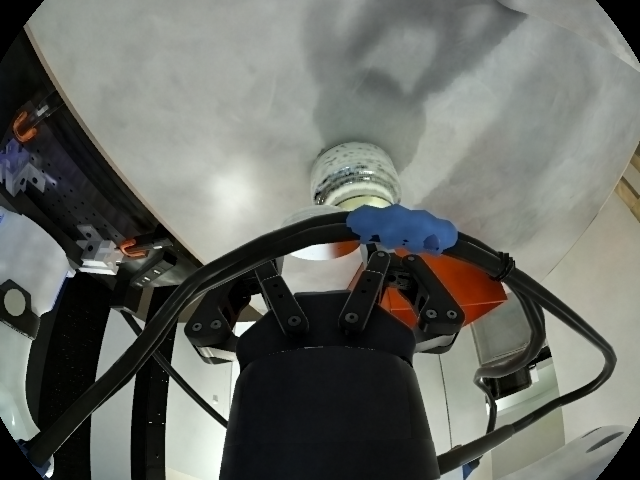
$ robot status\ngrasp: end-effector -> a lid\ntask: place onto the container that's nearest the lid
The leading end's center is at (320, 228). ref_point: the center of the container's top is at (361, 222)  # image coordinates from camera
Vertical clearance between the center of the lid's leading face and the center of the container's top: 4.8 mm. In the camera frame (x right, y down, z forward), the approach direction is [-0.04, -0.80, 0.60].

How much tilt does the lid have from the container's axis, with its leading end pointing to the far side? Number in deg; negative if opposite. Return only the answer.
-8
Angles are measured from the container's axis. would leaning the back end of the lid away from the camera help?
no
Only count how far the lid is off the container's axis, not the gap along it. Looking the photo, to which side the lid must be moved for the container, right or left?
Right
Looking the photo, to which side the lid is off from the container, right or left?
Left
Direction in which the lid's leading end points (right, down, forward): [-0.04, -0.87, 0.49]
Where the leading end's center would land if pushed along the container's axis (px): (320, 224)
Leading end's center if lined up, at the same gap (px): (362, 226)
